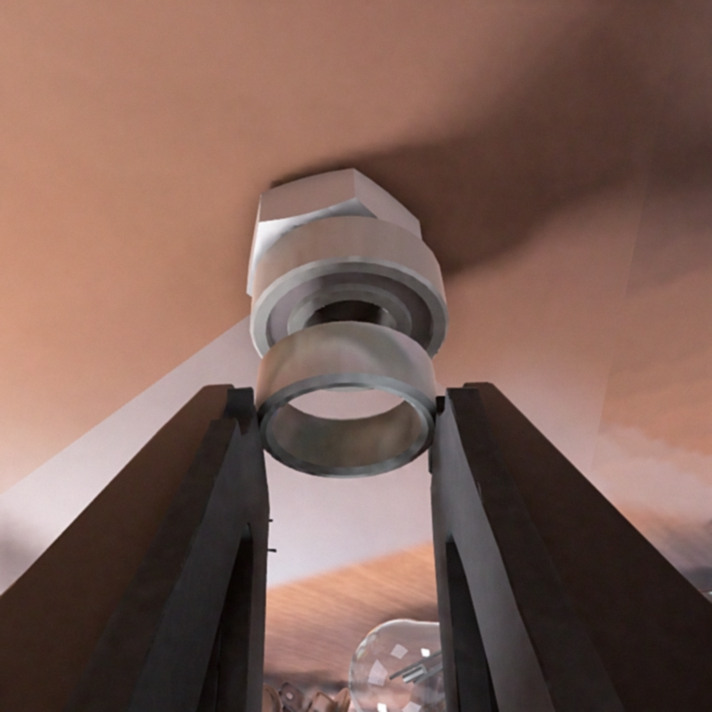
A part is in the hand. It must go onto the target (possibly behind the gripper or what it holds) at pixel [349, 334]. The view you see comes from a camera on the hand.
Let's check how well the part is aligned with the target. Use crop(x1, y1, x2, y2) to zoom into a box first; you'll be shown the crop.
crop(170, 120, 580, 530)
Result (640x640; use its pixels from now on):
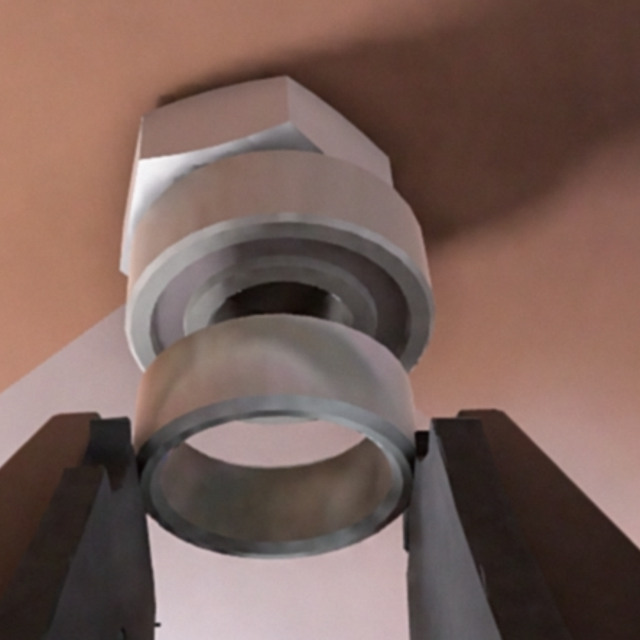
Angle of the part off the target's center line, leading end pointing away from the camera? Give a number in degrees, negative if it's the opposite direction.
-1.2
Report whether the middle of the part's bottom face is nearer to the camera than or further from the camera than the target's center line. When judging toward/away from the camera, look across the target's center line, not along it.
Nearer
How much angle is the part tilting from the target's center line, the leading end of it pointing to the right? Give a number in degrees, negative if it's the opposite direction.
-0.2
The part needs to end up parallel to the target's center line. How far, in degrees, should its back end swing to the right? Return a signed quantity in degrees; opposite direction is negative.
-0.2
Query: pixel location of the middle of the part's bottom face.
(274,399)
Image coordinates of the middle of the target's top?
(280,335)
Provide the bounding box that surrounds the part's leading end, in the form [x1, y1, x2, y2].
[136, 307, 410, 475]
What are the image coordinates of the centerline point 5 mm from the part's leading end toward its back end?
(276,464)
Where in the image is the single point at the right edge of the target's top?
(436,332)
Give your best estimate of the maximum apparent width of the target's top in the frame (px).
310 px
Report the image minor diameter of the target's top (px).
210 px
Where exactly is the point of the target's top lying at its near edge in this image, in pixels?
(278,217)
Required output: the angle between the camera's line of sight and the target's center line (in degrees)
47.7 degrees
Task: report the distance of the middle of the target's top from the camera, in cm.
7.4 cm
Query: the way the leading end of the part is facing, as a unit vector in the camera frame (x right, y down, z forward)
[-0.03, -0.77, 0.63]
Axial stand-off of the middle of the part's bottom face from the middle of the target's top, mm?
7 mm
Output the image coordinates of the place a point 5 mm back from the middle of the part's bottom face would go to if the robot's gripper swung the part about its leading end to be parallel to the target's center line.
(275,463)
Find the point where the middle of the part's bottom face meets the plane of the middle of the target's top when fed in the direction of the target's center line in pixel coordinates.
(273,322)
